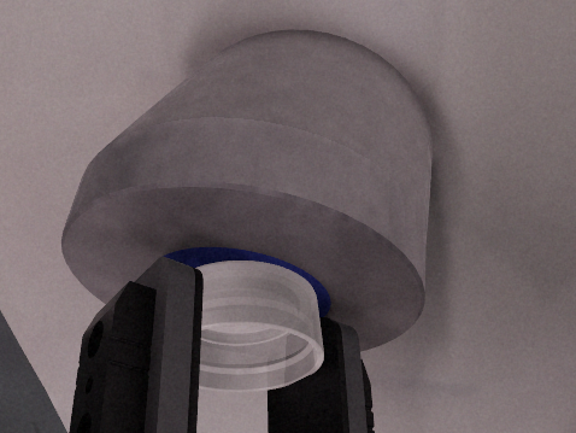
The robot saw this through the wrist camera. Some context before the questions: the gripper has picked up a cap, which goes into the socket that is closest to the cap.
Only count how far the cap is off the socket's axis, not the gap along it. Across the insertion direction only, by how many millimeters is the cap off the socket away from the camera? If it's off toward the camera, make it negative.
-7 mm

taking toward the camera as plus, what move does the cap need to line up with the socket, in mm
-7 mm

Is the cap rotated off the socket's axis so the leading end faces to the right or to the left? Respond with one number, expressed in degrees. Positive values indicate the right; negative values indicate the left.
-10

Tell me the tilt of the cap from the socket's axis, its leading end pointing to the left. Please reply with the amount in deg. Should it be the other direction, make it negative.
10

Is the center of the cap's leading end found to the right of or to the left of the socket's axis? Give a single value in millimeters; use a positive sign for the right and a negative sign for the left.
0

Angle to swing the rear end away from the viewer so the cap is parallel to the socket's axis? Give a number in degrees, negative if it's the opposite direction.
7

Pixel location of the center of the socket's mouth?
x=238, y=294

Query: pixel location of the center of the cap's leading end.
x=238, y=302

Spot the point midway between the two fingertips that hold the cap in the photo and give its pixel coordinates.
x=239, y=341

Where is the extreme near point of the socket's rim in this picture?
x=245, y=259

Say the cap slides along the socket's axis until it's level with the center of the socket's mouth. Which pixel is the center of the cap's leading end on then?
x=242, y=279

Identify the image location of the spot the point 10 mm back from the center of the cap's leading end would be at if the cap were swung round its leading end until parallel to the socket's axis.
x=229, y=349
